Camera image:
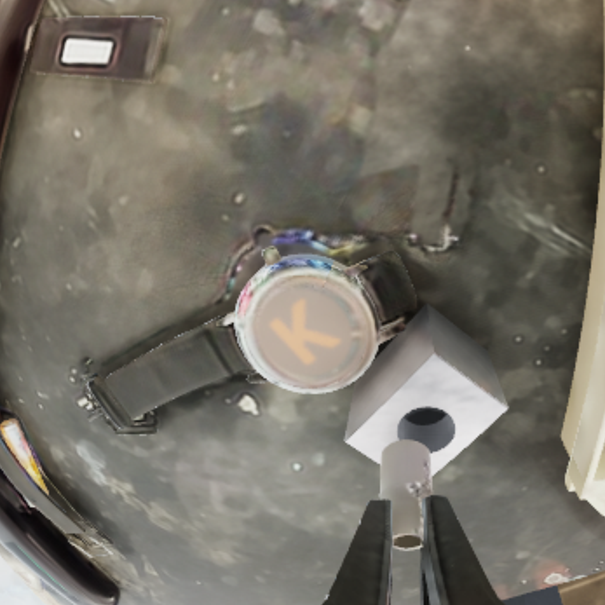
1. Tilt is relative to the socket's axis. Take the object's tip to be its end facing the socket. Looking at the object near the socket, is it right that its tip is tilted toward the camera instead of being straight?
Yes

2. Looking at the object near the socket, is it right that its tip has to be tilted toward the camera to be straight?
No

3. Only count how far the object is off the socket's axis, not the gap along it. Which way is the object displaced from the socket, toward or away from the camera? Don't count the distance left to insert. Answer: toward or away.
away

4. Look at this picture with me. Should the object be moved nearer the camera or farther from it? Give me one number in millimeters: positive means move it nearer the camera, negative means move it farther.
+3.0 mm

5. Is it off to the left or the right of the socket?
left
